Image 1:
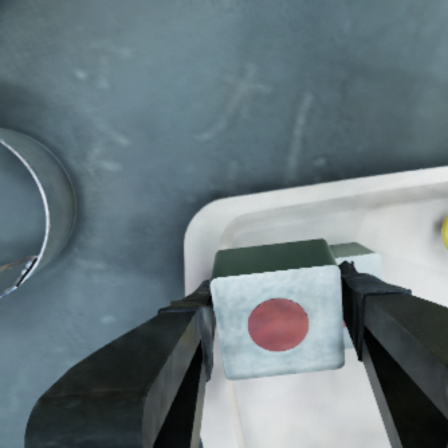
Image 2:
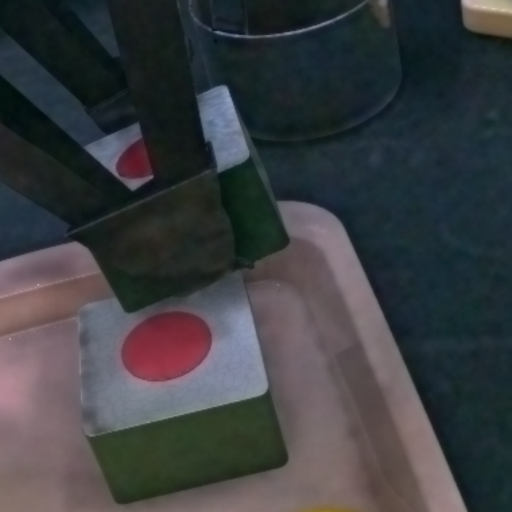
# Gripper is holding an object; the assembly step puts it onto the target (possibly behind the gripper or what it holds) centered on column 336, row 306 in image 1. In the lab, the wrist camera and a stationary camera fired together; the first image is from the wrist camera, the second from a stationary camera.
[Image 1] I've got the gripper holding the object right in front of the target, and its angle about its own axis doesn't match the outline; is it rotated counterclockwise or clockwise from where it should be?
It's rotated 2° counterclockwise from where it should be.

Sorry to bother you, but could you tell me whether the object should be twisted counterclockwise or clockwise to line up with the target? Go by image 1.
Clockwise

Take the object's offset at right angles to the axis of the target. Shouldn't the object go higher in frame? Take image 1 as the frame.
No

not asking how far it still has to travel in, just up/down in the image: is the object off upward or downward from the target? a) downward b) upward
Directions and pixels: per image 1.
b

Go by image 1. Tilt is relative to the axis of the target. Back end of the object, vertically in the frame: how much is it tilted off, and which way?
10°, down

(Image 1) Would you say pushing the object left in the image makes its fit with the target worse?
Yes

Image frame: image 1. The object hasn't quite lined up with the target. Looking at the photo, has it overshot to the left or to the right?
It has overshot to the left.

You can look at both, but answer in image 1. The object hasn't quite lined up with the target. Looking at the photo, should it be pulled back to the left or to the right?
It should be pulled back to the right.

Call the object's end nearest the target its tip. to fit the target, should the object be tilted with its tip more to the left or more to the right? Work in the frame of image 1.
left

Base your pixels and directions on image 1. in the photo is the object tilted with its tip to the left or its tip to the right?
right

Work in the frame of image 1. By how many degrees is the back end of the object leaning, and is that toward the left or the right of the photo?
7°, toward the left.
